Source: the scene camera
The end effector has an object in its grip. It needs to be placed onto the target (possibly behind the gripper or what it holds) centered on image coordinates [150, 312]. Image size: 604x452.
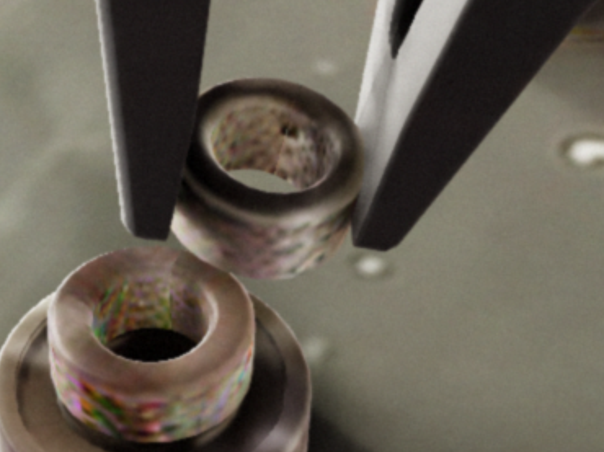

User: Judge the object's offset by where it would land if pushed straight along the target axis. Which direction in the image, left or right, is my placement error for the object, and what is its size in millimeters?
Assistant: Right, 9.0 mm
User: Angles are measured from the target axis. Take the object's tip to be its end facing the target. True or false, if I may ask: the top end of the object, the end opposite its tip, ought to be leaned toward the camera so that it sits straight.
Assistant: False
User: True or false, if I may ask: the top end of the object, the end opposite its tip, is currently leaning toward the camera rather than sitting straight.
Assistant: True
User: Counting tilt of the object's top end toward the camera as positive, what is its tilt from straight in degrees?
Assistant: 5.4°
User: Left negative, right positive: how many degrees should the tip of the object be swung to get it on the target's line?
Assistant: 8.0°
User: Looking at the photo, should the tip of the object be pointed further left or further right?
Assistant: It should be pointed further right.
